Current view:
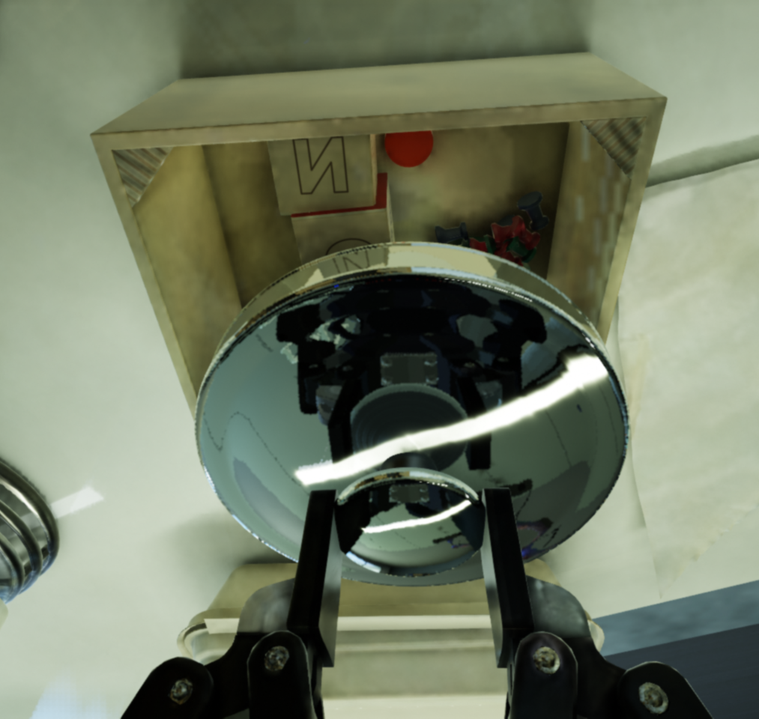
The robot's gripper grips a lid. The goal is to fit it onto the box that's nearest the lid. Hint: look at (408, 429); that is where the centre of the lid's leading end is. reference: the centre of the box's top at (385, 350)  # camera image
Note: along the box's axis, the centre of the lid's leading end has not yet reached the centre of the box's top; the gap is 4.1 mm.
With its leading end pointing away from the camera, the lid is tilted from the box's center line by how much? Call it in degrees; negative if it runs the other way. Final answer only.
3
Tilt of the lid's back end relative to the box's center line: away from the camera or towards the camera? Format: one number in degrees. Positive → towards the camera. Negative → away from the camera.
3
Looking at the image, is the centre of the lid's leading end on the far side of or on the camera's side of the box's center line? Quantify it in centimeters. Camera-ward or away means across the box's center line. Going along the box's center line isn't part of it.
Far side, 2.9 cm
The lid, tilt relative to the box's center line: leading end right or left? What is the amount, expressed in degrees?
Right, 1°
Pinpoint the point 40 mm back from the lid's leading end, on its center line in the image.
(408, 531)
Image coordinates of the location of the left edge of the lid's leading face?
(211, 426)
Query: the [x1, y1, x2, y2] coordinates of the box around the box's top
[80, 95, 670, 497]
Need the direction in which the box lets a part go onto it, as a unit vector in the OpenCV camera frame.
[0.02, -0.61, 0.79]
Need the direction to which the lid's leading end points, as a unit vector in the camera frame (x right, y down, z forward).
[0.04, -0.56, 0.82]
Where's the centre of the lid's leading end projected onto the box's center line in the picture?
(385, 358)
